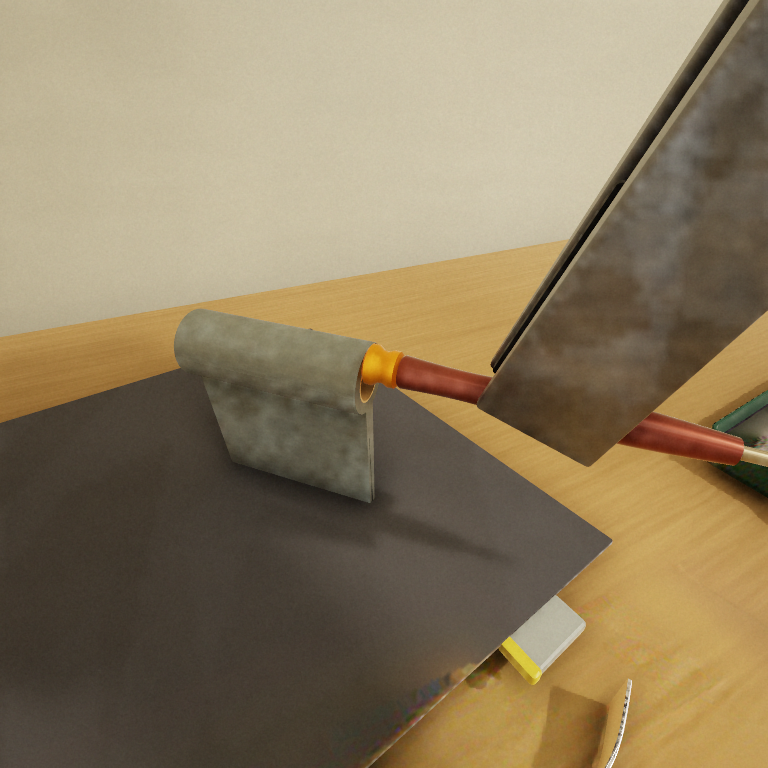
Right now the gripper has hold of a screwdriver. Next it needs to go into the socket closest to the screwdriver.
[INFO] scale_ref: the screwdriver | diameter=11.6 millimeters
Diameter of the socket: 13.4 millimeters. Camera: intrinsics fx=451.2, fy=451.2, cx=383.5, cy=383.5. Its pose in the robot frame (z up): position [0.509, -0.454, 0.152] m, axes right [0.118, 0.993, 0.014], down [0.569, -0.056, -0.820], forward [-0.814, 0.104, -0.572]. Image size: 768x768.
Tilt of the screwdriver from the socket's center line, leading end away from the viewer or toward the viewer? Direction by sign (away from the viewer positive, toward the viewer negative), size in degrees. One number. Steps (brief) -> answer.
If it were straight, the screwdriver would be seen about 72° from end-on
It's seen about 72° from end-on
Its rear end leans 72 - 72 = 0°
Answer: 0
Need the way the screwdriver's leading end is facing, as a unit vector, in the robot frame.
[-0.46, -0.89, 0.03]
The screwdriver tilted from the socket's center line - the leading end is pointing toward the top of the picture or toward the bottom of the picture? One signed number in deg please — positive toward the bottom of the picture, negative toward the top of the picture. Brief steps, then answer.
Leading end at (368, 363)
50 mm back along its center line: (552, 407)
If it were straight, that would be at (554, 402)
The difference has a component of 5.3 px toward the bottom of the picture
At about 3.99 px/mm, that's 5.3 / 3.99 = 1.3 mm
Its rear end leans asin(1.3 / 50) = 1° that way, so its leading end points toward the top of the picture
Answer: -1
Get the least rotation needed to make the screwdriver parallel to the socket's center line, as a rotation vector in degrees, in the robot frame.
[1, -1, 0]
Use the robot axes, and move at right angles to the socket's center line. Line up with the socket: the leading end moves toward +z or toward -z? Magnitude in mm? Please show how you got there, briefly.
Move toward the bottom of the picture ≈ 4.4 mm, along [0.51, -0.26, -0.82]
Move away from the viewer ≈ 8.1 mm, along [-0.73, 0.37, -0.58]
z: 4.4 × -0.82 + 8.1 × -0.58 = -8.3 mm
Answer: -z, 8.3 mm
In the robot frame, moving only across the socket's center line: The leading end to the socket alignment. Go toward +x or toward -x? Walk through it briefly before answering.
Move toward the bottom of the picture ≈ 4.4 mm, along [0.51, -0.26, -0.82]
Move away from the viewer ≈ 8.1 mm, along [-0.73, 0.37, -0.58]
x: 4.4 × 0.51 + 8.1 × -0.73 = -3.7 mm
Answer: -x
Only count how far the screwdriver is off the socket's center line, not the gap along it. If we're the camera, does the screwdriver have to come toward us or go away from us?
away from us
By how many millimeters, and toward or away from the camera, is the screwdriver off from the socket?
8.1 mm toward the camera.
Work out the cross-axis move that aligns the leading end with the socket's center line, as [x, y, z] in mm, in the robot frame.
[-3.6, 1.8, -8.2]
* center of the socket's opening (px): (369, 379)
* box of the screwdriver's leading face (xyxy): [360, 343, 375, 383]
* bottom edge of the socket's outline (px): (364, 400)
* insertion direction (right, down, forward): [-0.94, -0.21, 0.28]
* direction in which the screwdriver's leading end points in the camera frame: [-0.93, -0.23, 0.27]
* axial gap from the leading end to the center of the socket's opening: 1.4 mm
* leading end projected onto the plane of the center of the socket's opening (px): (363, 362)
